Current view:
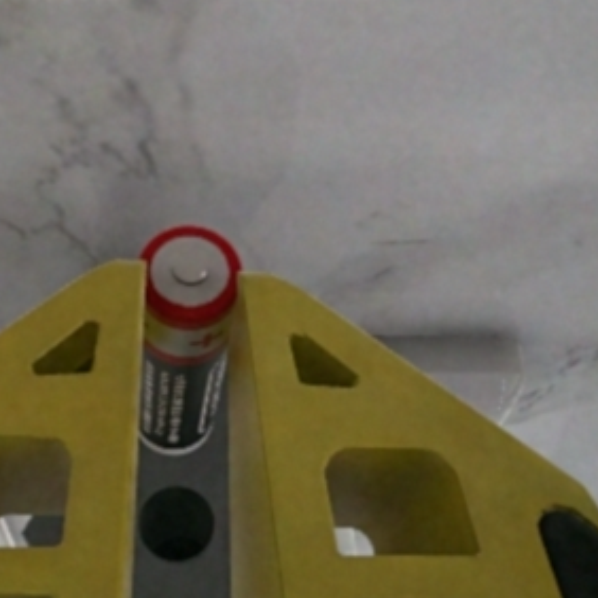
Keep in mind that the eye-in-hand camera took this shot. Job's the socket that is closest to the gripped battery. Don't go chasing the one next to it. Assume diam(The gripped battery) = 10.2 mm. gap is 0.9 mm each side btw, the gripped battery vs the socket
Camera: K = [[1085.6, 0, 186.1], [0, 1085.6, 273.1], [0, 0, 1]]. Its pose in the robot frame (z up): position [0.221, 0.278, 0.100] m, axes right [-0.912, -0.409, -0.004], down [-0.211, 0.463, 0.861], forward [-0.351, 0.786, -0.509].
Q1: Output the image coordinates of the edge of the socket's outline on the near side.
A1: (179, 561)
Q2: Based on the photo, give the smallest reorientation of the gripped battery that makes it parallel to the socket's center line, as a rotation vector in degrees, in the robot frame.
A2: [4, 2, 4]
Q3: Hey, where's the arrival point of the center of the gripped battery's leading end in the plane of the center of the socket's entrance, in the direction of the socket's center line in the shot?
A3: (178, 504)
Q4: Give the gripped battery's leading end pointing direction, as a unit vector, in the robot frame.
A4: [-0.36, 0.93, -0.08]
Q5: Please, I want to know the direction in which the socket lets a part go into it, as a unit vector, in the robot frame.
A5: [-0.42, 0.91, 0.00]
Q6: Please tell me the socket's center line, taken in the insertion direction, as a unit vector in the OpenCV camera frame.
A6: [0.02, 0.51, 0.86]
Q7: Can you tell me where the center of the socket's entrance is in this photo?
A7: (176, 523)
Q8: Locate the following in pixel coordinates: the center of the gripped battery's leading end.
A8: (172, 418)
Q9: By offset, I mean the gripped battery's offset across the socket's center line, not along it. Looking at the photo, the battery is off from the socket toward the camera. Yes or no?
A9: No
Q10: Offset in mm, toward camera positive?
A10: -2.9 mm
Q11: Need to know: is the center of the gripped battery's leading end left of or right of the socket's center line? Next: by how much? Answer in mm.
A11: 0.6 mm right
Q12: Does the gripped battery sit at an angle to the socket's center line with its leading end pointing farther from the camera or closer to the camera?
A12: Farther
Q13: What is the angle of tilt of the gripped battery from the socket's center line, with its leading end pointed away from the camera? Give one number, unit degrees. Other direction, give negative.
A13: 5
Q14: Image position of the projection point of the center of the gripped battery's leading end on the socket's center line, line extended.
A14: (170, 440)
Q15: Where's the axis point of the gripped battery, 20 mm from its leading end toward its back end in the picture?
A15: (179, 362)
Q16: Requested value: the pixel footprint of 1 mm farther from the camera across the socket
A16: 6.3
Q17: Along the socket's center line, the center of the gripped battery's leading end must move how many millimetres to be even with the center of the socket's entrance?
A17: 34.3 mm
